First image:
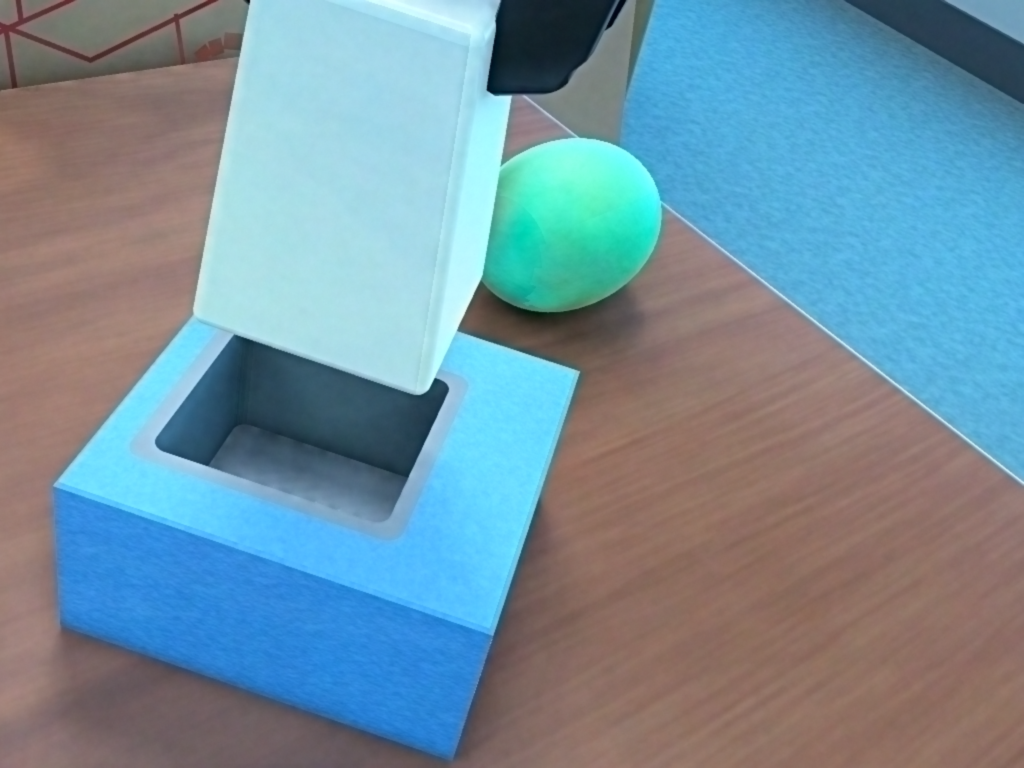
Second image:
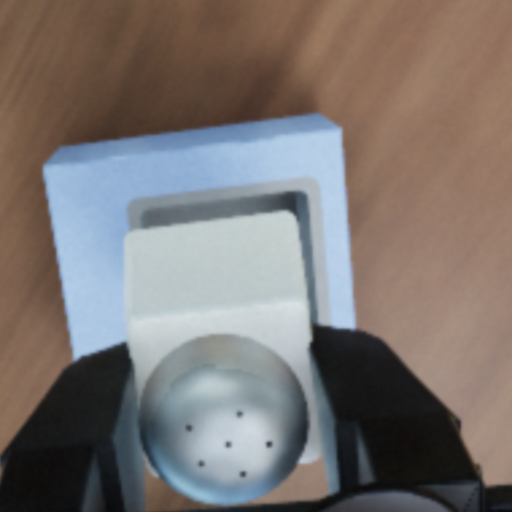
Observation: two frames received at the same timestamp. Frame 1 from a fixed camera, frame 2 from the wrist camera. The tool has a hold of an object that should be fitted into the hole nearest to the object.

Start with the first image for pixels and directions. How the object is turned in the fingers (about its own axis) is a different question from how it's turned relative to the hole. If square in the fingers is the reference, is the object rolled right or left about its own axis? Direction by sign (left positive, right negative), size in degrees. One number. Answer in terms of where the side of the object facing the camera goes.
-1
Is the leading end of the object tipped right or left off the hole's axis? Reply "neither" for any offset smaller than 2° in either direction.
neither
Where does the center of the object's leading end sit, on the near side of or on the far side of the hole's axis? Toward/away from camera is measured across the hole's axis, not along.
Near side
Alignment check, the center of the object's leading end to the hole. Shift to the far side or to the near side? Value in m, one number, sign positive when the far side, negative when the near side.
0.0051
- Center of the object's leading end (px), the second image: x=218, y=297
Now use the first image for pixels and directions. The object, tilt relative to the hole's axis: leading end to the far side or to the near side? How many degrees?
Far side, 1°
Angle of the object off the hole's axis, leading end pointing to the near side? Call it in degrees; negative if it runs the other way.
-1
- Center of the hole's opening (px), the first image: x=311, y=413
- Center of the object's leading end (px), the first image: x=345, y=297
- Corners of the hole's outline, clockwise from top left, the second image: x=139, y=210, x=307, y=189, x=320, y=341, x=159, y=359
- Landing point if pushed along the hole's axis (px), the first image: x=324, y=435
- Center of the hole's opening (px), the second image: x=231, y=276
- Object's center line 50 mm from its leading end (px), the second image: x=225, y=382
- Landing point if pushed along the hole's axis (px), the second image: x=212, y=262
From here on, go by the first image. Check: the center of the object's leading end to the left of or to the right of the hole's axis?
Right
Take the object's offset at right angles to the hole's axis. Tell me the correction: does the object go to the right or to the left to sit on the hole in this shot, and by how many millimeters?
To the left, 2.9 millimeters
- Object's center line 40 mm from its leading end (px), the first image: x=385, y=66
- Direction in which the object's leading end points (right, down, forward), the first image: [-0.22, 0.73, 0.64]
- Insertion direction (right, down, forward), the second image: [0.04, -0.29, 0.96]
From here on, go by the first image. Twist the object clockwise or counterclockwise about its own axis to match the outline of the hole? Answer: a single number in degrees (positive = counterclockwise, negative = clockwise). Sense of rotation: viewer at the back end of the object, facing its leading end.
-1
